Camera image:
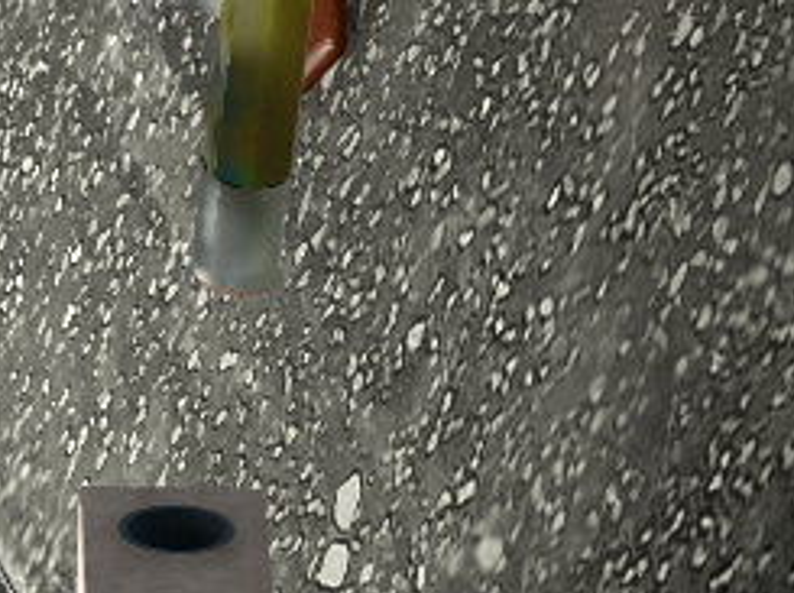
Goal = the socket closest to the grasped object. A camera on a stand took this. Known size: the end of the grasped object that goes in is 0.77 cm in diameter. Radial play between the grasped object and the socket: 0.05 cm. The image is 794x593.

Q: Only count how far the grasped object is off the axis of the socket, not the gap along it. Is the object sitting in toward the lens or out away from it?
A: out

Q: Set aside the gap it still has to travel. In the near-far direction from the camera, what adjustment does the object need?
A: Move it nearer the camera.

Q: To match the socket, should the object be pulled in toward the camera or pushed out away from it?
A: Pulled in

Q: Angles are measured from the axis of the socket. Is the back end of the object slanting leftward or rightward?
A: It slants rightward.

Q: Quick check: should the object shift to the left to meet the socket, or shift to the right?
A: It should shift to the left.

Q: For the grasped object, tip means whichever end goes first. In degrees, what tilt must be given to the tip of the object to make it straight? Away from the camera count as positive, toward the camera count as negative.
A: -10°

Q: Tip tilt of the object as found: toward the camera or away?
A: As found, the tip is tilted 10° away from the camera.

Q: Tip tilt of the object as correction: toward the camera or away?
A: As correction, the tip should be tilted 10° toward the camera.
